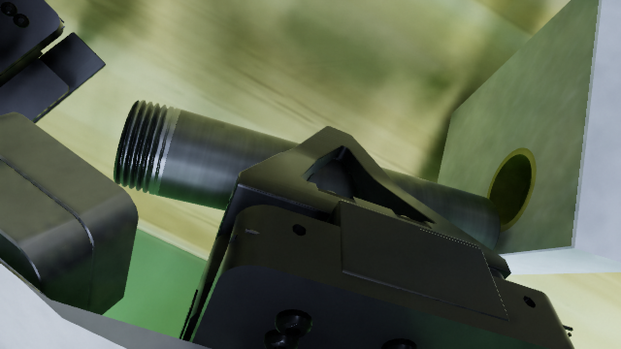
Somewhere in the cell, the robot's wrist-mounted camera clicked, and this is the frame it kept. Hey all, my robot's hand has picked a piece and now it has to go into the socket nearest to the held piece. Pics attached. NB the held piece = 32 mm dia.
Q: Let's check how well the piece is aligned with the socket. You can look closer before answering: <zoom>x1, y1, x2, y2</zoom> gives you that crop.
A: <zoom>331, 59, 621, 349</zoom>
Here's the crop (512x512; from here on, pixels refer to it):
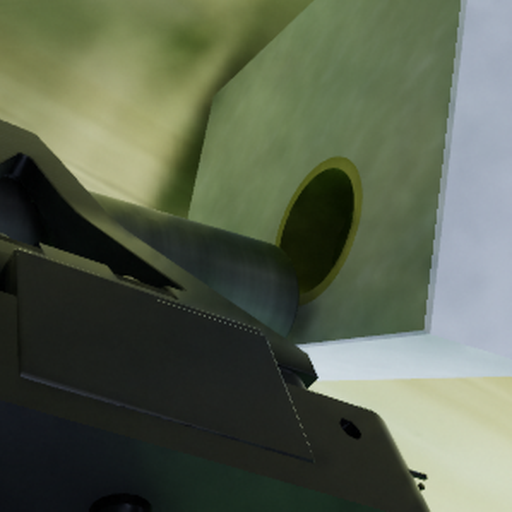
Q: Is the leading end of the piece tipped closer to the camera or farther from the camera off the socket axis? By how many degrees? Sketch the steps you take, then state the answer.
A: If it were straight, the piece would be seen about 67° from end-on
It's seen about 50° from end-on
Its rear end leans 67 - 50 = 17° closer to the camera, so its leading end points farther from the camera
So: farther, 17°
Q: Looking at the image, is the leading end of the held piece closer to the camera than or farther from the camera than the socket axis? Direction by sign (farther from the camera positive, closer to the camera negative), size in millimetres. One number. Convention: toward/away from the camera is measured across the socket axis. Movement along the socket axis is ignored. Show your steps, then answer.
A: Leading end at [252, 302], socket at [313, 230]
Gap along the axis ≈ 6.3 mm
Pushed straight in, it lands at [276, 309]
Its miss has a component of 10.5 px farther from the camera
Scale that way ≈ 1.86 px/mm
Offset = 10.5 / 1.86 = 5.6 mm
So: 5.6
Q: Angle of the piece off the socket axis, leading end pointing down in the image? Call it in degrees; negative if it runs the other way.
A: -1
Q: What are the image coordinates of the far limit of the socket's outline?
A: [284, 226]
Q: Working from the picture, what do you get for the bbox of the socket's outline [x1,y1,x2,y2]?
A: [278, 168, 354, 294]
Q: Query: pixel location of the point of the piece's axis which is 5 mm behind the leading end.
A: [237, 298]
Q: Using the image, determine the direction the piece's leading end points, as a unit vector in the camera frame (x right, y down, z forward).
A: [0.92, 0.25, 0.29]
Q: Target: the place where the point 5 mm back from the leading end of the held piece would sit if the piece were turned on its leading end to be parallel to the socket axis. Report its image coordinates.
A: [234, 296]
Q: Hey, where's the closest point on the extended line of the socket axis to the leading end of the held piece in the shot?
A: [289, 223]
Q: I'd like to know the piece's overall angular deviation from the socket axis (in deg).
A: 17°
